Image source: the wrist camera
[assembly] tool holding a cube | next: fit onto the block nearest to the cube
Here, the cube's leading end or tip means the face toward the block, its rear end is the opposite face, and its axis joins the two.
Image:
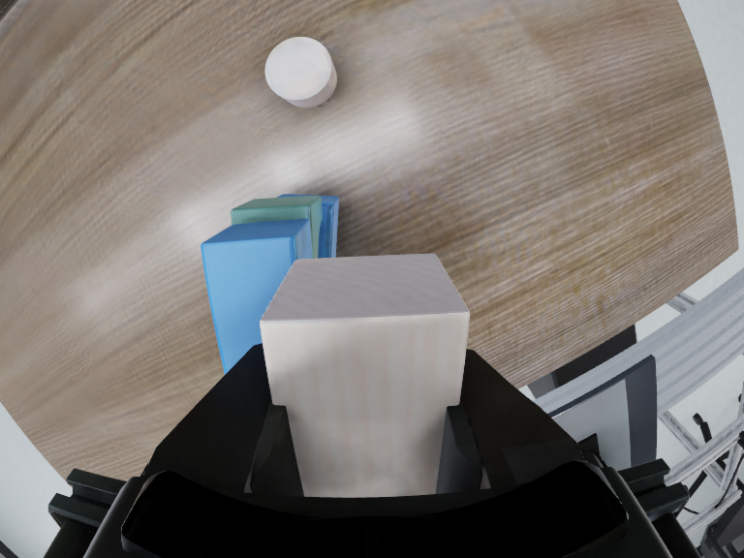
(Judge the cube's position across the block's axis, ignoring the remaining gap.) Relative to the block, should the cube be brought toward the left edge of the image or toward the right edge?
It should be brought toward the left edge.

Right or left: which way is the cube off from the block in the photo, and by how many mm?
Right, 31.0 mm

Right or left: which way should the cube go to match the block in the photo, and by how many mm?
Left, 31.0 mm

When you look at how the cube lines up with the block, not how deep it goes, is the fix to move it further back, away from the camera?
Yes
